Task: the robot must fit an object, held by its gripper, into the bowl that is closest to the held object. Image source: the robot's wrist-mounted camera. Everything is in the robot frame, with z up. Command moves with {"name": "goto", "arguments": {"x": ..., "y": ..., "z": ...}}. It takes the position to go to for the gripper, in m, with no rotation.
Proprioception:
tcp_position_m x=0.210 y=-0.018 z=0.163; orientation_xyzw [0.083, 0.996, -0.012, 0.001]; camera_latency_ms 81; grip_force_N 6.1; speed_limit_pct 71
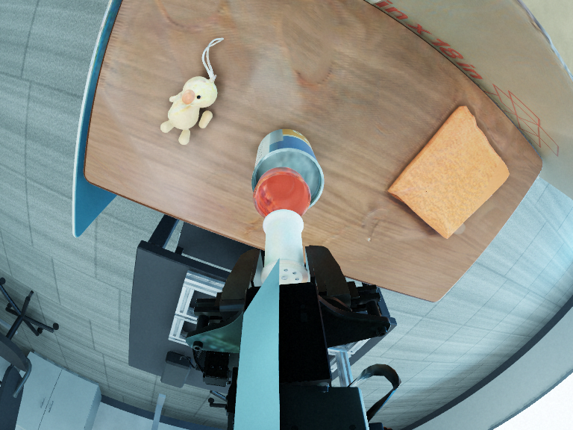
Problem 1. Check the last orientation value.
[0.083, 0.996, -0.012, 0.001]

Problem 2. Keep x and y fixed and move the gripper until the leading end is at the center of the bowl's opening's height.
{"name": "goto", "arguments": {"x": 0.210, "y": -0.018, "z": 0.133}}
